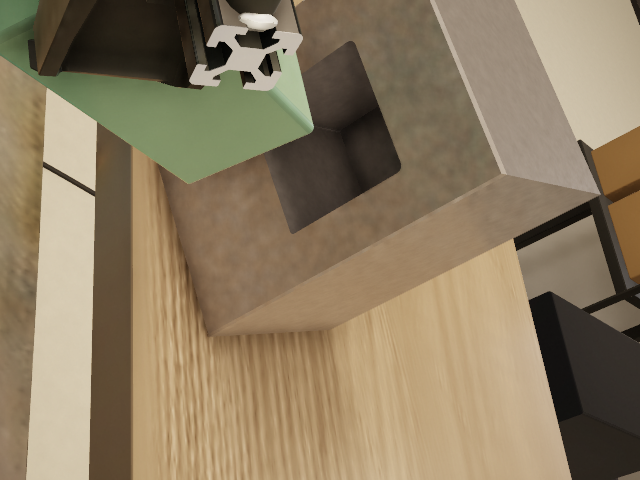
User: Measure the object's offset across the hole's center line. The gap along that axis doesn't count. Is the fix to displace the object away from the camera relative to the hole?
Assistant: No
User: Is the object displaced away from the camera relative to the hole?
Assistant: Yes
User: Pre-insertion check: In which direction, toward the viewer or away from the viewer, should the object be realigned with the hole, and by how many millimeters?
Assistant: Toward the viewer, 8 mm
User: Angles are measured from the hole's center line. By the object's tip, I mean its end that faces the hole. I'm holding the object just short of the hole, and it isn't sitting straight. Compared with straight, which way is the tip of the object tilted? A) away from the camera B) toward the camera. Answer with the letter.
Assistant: A
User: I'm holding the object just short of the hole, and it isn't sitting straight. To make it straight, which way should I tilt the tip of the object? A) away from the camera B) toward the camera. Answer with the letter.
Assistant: B
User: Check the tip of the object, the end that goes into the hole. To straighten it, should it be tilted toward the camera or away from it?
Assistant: Toward the camera
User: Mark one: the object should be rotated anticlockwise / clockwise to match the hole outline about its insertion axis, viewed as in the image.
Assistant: anticlockwise
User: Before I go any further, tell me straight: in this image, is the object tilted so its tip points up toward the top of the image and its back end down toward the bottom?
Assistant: No
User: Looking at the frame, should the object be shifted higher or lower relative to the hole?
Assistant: Lower
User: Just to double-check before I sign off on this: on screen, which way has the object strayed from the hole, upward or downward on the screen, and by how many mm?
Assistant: Upward, 4 mm
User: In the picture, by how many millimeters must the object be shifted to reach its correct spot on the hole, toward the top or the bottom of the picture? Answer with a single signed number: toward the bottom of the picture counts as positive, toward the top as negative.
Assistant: +4 mm
